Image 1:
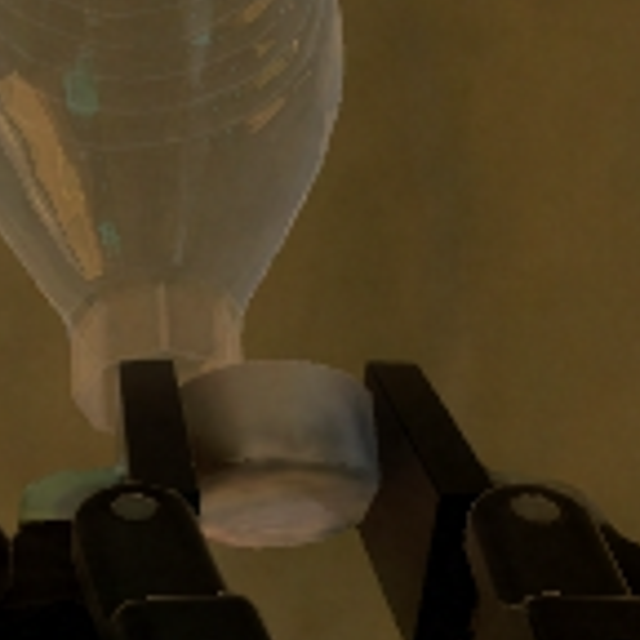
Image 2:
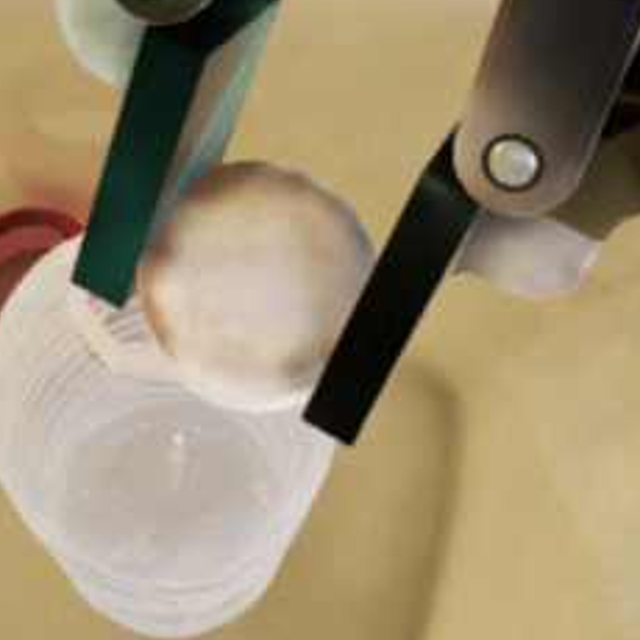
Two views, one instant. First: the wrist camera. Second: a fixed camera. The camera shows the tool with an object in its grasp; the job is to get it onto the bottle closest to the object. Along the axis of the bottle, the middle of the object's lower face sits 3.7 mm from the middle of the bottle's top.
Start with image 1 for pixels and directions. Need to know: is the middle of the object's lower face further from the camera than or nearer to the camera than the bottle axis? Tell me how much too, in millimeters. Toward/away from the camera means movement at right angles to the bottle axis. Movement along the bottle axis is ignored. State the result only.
nearer, 0.2 mm
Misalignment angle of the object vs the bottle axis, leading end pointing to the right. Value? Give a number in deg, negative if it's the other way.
1
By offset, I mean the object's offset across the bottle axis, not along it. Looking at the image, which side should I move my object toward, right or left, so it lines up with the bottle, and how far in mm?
Left, 13.8 mm
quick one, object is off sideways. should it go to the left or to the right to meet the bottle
to the left
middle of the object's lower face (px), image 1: [264, 410]
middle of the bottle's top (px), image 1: [158, 397]
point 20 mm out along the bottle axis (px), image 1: [165, 529]
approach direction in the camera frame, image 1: [-0.02, -0.88, 0.48]
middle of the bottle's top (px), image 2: [155, 275]
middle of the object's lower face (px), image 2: [256, 302]
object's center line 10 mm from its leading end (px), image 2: [257, 278]
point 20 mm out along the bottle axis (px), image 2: [151, 212]
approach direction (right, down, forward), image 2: [-0.06, 0.40, 0.91]
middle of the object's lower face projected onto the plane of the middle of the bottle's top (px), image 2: [255, 312]
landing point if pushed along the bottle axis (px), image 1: [262, 387]
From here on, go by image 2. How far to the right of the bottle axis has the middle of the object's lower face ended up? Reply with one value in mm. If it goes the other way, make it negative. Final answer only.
13.1
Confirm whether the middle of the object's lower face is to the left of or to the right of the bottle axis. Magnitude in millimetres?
right, 13.1 mm
